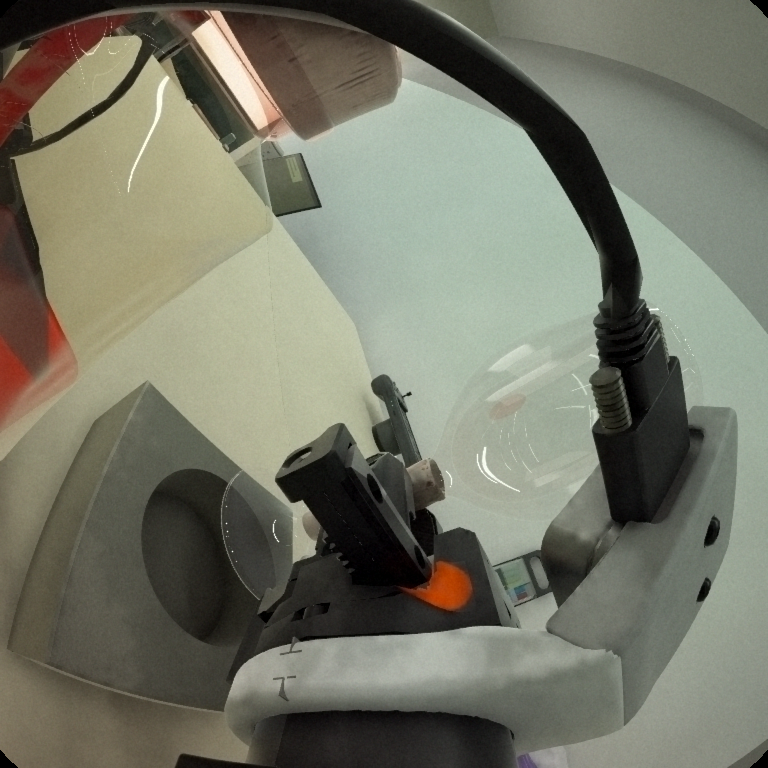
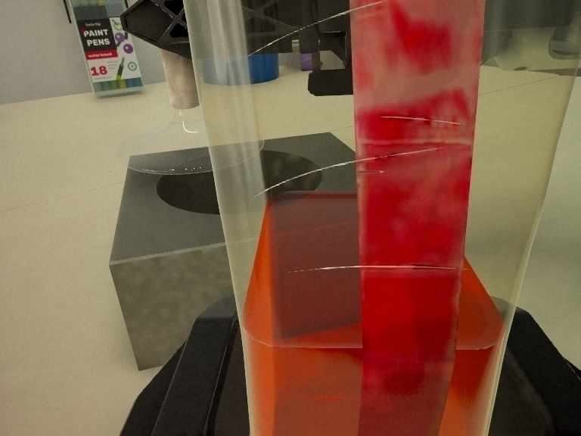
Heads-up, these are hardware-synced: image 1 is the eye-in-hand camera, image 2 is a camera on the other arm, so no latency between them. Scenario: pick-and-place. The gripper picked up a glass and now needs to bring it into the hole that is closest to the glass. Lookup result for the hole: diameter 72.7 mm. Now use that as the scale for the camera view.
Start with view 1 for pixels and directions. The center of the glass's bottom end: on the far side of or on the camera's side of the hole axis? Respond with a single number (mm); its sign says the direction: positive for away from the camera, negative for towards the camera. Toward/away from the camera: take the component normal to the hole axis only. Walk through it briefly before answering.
View 1: leading end at [276, 538], hole at [218, 555]
View 2: leading end at [192, 146], hole at [240, 176]
Let g be the gap along the axis, d the offset away from view 1's camera, and s the offset downward in view 1
s ≈ -0.3 mm
In view 1 it looks 27.9 mm out along the axis: 0.73 g + 0.69 d = 27.9
In view 2 it looks -21.3 mm across the axis (right is positive): -0.67 d + 0.74 s = -21.3
Solving: g = 8.5 mm, d = 31.5 mm
Answer: 31.5

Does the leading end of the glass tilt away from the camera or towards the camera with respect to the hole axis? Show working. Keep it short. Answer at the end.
If it were straight, the glass would be seen about 56° from end-on
It's seen about 54° from end-on
Its back end leans 56 - 54 = 2° towards the camera, so its leading end points away from the camera
Answer: away

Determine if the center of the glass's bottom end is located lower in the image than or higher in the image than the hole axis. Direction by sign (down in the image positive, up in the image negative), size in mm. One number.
-0.3

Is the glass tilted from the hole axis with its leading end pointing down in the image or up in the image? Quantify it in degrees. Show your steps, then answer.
Leading end at [276, 538]
50 mm back along its center line: [373, 503]
If it were straight, that would be at [375, 504]
The difference has a component of 1.4 px up in the image
At about 2.48 px/mm, that's 1.4 / 2.48 = 0.6 mm
Its back end leans asin(0.6 / 50) = 1° that way, so its leading end points down in the image
Answer: down, 1 degree
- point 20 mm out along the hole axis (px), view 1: [255, 545]
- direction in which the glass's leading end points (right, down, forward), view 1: [-0.88, 0.43, 0.19]
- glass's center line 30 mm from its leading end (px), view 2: [183, 81]
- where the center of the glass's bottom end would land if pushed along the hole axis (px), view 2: [194, 163]
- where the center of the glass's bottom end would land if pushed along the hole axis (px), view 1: [262, 542]
